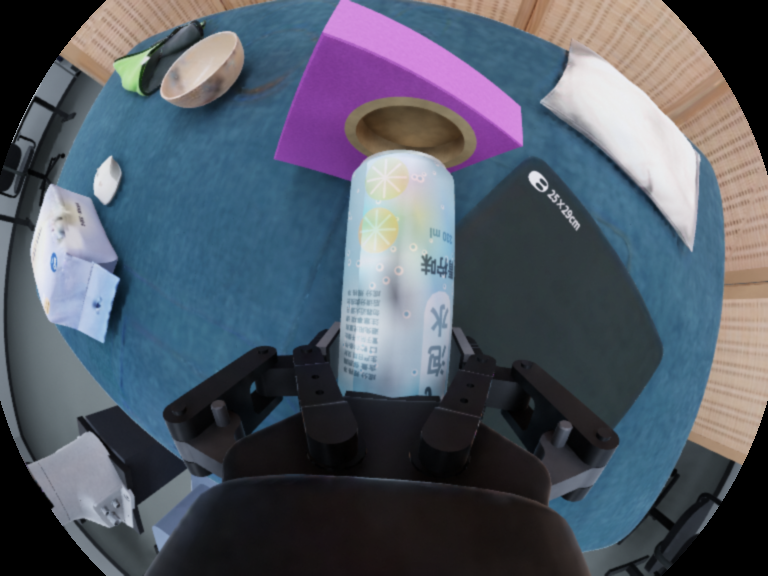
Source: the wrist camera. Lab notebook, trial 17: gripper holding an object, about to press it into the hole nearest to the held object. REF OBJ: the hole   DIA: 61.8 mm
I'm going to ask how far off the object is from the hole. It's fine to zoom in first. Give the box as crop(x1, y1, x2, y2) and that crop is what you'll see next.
crop(200, 0, 620, 420)
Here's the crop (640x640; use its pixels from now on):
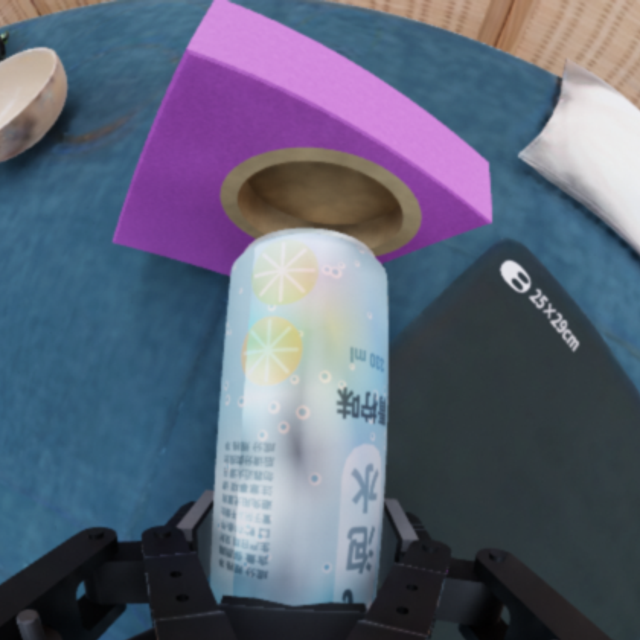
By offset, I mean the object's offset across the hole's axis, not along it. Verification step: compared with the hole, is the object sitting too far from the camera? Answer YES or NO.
YES
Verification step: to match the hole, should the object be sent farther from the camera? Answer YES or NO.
NO
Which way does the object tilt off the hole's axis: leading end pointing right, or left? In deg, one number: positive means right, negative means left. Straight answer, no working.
-6
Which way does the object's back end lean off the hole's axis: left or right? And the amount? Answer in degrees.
6° right
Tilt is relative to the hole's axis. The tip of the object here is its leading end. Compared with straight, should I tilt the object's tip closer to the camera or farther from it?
Closer to the camera.
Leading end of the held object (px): x=309, y=261
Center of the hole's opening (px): x=319, y=213
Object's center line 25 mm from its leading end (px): x=306, y=325
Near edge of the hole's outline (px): x=328, y=162
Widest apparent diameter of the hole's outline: 167 px
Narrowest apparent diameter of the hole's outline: 89 px
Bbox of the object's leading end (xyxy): [242, 226, 376, 288]
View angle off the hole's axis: 57°
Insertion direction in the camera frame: [0.16, -0.99, 0.03]
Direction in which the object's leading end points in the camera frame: [0.06, -1.00, 0.06]
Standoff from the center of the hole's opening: 19.0 mm
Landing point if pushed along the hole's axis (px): x=316, y=219
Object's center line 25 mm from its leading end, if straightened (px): x=298, y=325
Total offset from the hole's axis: 4.6 mm
